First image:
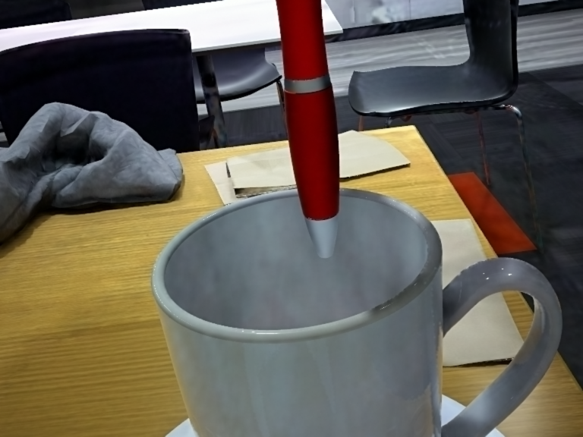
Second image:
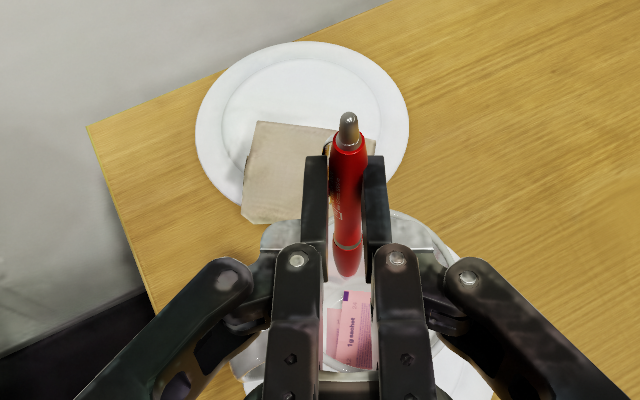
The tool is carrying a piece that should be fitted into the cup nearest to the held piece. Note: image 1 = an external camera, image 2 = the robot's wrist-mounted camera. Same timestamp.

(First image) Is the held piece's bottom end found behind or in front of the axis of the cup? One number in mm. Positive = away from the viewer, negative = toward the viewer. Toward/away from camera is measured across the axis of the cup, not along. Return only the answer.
-9.7
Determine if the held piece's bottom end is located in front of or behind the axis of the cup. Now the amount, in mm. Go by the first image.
9.7 mm in front
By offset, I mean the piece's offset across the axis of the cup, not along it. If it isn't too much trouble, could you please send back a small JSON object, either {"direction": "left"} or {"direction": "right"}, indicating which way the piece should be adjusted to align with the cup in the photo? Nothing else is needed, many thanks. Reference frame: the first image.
{"direction": "left"}
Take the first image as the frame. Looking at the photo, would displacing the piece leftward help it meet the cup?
Yes
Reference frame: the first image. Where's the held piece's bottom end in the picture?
(325, 255)
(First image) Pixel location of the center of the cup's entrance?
(293, 247)
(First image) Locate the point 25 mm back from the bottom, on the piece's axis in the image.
(317, 178)
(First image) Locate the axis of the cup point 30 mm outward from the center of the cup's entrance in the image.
(281, 158)
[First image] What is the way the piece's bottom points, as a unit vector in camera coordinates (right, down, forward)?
[0.12, 0.88, 0.46]
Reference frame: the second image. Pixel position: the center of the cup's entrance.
(372, 285)
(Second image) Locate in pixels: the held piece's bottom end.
(347, 276)
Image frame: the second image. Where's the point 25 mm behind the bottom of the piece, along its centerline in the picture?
(347, 259)
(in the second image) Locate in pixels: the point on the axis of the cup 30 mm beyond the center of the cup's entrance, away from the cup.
(376, 265)
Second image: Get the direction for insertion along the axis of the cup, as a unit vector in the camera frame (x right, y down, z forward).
[0.03, 0.45, 0.89]
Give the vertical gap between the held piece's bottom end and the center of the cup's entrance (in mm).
1.6
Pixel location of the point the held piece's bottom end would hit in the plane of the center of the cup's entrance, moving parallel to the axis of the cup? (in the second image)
(347, 277)
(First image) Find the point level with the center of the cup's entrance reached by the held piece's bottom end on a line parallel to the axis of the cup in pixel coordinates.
(326, 259)
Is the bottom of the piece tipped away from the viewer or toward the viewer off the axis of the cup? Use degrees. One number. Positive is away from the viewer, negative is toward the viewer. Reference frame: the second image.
-0.7
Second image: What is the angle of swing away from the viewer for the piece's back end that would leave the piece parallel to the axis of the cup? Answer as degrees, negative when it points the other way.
-0.7
